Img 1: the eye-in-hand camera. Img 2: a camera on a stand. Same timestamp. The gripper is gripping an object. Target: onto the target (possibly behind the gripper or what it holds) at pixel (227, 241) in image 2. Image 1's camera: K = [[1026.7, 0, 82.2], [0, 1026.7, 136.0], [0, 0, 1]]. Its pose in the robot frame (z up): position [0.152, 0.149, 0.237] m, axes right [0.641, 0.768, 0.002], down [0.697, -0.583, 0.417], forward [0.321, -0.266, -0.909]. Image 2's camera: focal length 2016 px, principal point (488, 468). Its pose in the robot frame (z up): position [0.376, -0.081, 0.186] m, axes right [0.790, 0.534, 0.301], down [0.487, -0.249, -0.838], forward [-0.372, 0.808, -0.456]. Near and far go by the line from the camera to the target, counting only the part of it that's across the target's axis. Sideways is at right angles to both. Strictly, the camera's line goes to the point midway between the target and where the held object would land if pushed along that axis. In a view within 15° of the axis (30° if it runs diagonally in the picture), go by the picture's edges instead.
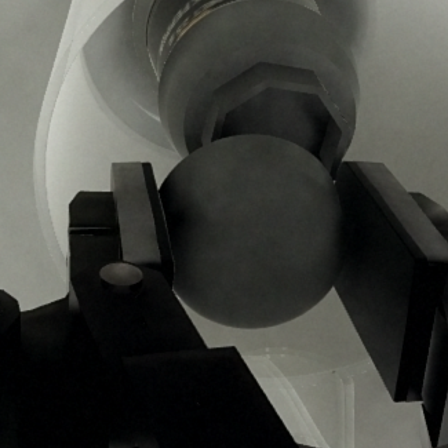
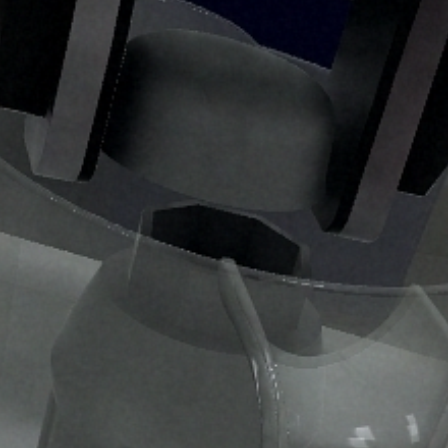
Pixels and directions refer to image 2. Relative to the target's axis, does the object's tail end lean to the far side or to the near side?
Far side

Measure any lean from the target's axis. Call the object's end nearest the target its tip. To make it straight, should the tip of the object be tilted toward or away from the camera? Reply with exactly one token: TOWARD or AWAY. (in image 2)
AWAY

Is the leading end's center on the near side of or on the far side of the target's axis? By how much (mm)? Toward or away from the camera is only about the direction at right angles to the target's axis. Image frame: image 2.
9 mm to the near side

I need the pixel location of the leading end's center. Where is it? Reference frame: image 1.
(245, 222)

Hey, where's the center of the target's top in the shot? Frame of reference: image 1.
(278, 145)

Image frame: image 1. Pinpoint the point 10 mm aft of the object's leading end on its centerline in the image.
(256, 252)

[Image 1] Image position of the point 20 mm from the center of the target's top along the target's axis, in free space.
(300, 200)

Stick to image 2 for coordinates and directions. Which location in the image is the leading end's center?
(207, 156)

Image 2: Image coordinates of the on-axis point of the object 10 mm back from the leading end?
(228, 83)

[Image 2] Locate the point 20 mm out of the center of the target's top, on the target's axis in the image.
(264, 105)

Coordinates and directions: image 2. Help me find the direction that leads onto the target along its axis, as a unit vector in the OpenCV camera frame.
[-0.30, 0.84, 0.46]

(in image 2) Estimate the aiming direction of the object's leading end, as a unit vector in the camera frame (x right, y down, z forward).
[-0.32, 0.85, 0.43]

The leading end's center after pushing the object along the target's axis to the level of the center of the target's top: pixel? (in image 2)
(181, 256)

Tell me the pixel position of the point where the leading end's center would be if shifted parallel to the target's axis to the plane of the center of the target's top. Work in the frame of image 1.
(233, 181)

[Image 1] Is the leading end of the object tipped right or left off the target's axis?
Left

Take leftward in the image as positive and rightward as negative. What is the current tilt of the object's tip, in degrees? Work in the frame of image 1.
2°
